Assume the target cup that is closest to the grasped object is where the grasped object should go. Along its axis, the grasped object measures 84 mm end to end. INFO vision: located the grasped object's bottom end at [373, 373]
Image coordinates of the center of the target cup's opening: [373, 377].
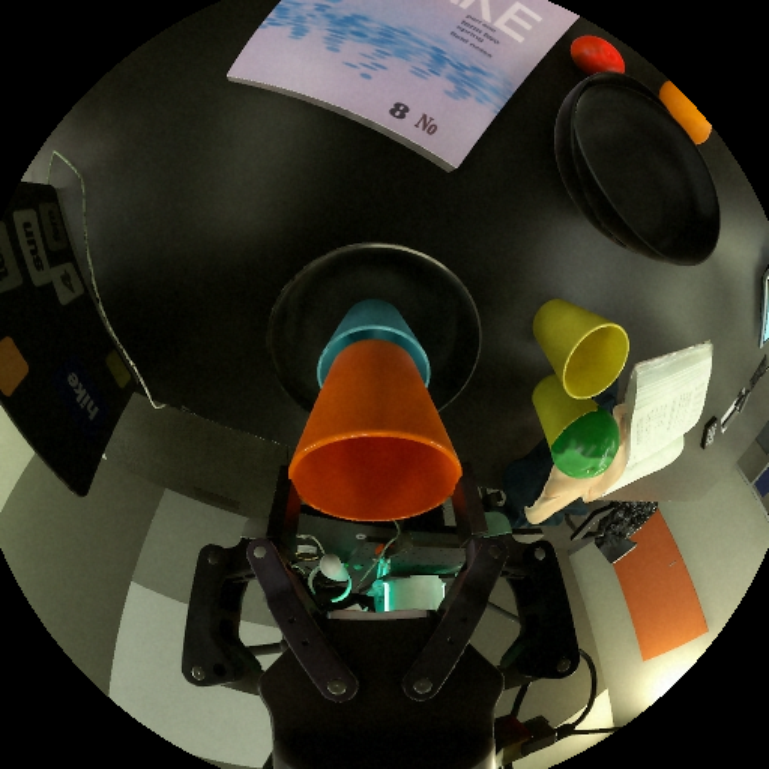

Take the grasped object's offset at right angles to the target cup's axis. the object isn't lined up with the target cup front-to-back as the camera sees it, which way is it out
forward, toward the camera
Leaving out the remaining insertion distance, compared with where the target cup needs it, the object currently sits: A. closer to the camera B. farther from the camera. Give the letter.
A
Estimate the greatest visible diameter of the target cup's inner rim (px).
107 px
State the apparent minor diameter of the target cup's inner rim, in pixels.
87 px
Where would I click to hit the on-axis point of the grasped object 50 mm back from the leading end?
[374, 432]
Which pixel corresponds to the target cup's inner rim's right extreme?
[427, 377]
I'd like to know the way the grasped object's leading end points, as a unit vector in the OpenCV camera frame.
[-0.04, -0.64, 0.77]
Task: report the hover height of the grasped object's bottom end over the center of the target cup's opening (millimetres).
6.1 mm
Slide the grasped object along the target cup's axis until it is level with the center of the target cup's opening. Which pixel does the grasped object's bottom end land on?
[373, 368]
